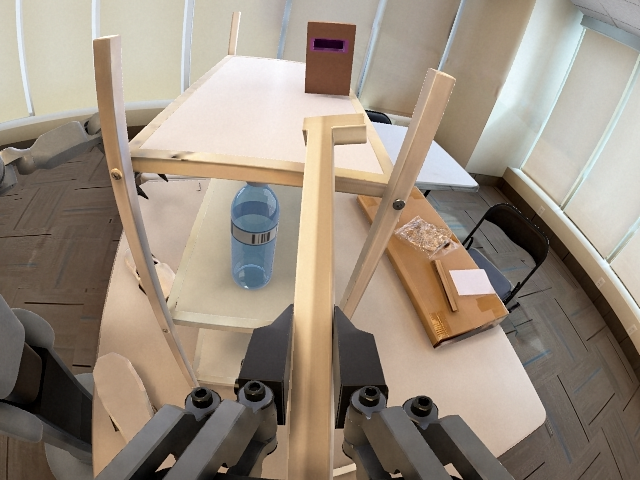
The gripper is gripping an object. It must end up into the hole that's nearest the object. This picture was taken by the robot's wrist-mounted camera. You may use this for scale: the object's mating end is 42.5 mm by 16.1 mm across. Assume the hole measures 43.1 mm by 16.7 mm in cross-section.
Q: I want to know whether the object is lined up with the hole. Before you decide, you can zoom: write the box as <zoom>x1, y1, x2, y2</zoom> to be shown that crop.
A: <zoom>160, 10, 550, 400</zoom>
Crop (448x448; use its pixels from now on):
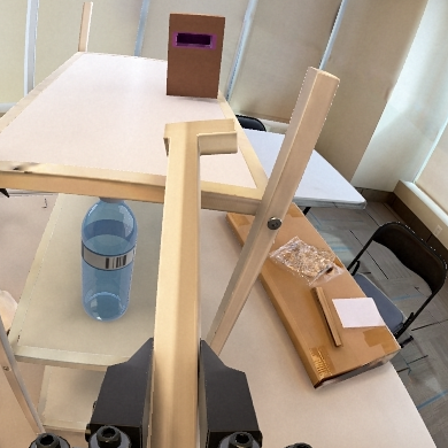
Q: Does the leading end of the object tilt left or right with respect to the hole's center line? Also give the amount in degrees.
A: right, 2 degrees
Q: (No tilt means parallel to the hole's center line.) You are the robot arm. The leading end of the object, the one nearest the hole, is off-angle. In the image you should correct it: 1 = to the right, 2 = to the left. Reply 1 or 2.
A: 2
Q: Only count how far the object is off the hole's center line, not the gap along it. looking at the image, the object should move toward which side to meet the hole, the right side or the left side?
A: the right side
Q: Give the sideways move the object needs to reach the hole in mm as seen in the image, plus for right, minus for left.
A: +2.9 mm
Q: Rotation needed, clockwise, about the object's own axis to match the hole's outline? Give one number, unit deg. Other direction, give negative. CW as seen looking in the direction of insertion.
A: +10
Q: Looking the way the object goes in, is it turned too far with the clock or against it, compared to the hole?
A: Against it
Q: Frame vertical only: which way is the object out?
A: Toward the bottom
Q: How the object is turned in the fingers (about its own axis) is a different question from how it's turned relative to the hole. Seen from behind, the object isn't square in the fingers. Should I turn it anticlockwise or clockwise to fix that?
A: clockwise
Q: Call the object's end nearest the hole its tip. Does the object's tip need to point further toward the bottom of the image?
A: Yes
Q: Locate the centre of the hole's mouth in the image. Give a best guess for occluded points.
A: (194, 40)
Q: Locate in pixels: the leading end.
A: (200, 130)
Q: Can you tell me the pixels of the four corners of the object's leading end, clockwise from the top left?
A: (164, 122), (235, 117), (235, 138), (168, 143)
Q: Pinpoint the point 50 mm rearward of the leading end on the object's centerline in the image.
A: (201, 185)
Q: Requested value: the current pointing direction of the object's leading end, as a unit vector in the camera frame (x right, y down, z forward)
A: [0.02, -0.83, 0.55]
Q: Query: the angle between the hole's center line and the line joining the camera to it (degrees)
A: 7 degrees
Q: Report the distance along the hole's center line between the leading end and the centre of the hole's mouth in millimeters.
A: Hard to tell from nearly end-on: probably 210 to 256 mm. A look from the side would help.
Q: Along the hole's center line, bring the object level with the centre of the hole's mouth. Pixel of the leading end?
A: (191, 61)
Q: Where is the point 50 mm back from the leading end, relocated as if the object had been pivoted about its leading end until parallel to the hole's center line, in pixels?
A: (205, 167)
